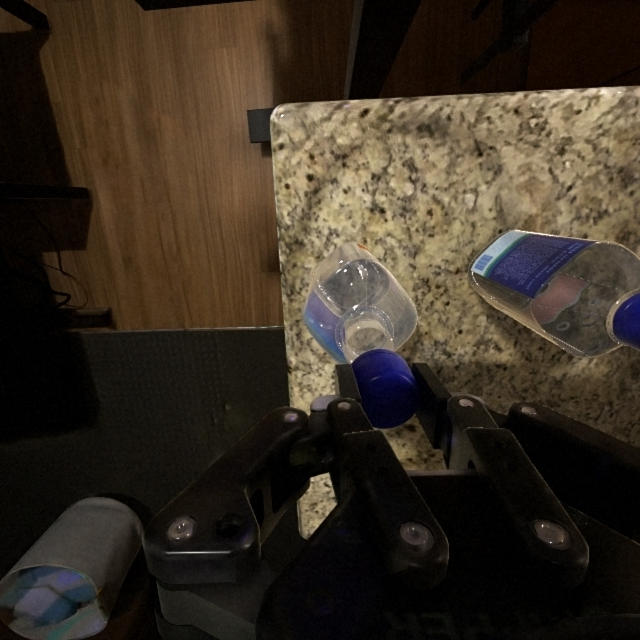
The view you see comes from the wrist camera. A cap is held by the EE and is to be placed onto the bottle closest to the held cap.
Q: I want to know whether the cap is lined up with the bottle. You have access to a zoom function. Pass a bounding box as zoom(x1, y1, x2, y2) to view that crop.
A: zoom(280, 280, 450, 450)
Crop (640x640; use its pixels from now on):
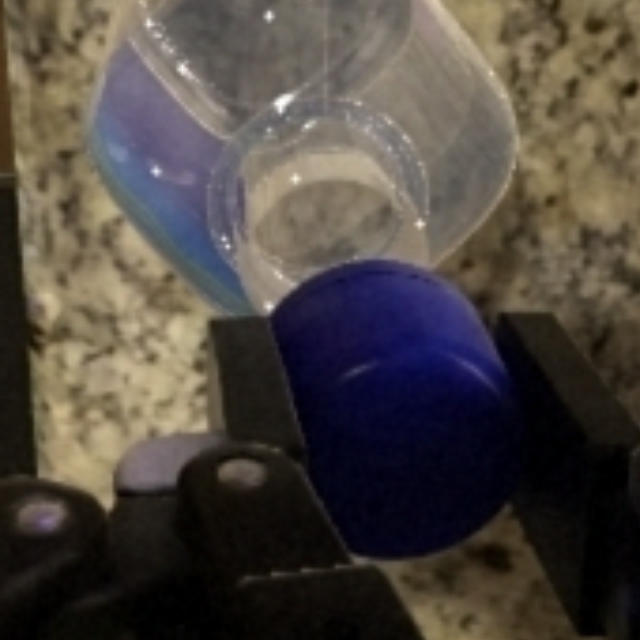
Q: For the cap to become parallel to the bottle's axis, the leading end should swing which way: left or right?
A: right
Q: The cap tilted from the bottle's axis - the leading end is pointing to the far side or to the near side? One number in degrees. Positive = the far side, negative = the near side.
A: -3
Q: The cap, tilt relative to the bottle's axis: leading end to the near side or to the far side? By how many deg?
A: near side, 3 deg
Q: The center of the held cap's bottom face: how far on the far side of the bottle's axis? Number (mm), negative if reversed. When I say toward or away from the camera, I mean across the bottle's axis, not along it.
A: 12
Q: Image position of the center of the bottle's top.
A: [332, 257]
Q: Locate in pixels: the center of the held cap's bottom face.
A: [368, 366]
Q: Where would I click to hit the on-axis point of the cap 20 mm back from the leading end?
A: [400, 453]
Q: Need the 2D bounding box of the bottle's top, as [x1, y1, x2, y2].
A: [237, 167, 428, 343]
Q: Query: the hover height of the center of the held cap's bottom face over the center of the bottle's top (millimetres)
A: 9 mm
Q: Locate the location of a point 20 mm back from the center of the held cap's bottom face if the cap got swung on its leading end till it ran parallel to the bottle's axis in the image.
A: [391, 446]
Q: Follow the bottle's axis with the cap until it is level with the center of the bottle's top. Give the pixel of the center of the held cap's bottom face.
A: [360, 335]
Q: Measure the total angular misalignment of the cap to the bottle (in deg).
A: 4 deg
